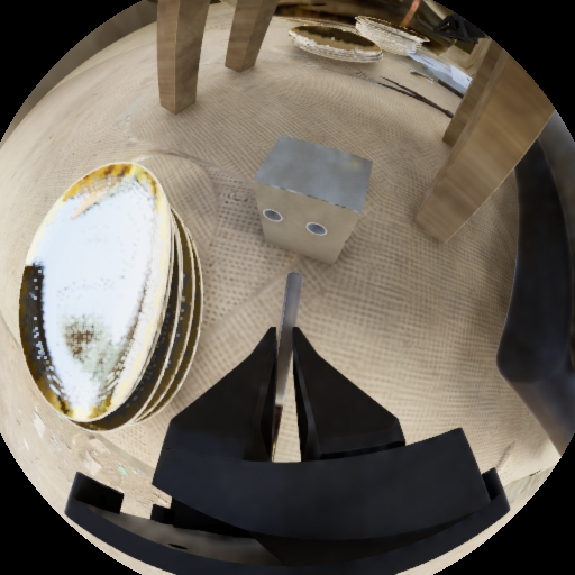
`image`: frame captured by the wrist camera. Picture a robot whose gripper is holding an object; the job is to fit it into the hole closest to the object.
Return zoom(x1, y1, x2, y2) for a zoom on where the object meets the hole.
zoom(220, 190, 370, 340)
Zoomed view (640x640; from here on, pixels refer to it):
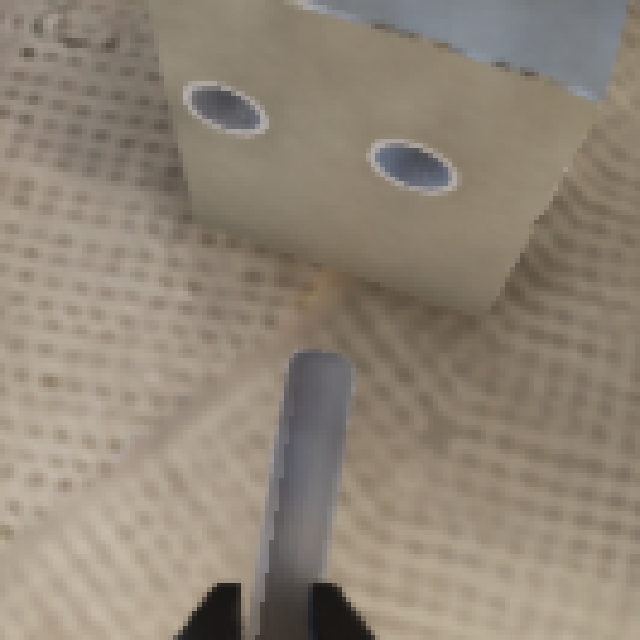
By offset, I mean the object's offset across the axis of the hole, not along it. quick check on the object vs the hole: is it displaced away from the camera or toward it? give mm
toward the camera, 7 mm
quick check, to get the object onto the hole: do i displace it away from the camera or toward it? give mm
away from the camera, 7 mm
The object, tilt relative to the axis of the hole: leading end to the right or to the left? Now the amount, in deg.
12° left
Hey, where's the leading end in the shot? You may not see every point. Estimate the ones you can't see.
(323, 354)
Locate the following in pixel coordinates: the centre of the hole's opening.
(412, 167)
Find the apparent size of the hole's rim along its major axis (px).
79
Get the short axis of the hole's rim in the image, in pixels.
38
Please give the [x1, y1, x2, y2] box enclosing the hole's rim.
[375, 144, 451, 189]
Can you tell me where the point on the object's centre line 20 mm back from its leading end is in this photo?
(300, 509)
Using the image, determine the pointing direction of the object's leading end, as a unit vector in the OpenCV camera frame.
[0.15, -0.98, 0.11]
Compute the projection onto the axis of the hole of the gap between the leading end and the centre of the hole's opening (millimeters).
34
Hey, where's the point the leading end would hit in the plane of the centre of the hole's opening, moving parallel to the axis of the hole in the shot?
(404, 137)
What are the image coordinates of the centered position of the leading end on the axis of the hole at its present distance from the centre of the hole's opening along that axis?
(336, 376)
